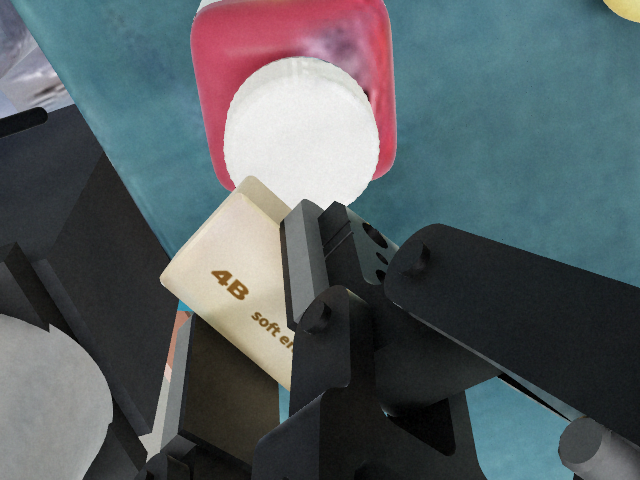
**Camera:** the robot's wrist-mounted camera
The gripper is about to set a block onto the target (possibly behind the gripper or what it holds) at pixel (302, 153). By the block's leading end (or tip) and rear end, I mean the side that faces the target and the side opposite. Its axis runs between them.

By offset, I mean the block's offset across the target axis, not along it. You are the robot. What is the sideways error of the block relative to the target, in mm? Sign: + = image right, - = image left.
-5.2 mm

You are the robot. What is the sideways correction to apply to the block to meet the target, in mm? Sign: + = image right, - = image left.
+5.2 mm

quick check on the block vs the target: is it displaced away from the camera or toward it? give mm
away from the camera, 14.5 mm

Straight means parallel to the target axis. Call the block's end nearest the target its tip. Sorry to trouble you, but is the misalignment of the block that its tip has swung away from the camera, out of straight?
Yes

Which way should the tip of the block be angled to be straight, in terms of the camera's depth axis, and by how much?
Toward the camera, 8°

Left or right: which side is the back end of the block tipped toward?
Left

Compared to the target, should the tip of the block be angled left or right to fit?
Left.

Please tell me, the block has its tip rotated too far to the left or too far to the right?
Too far to the right.
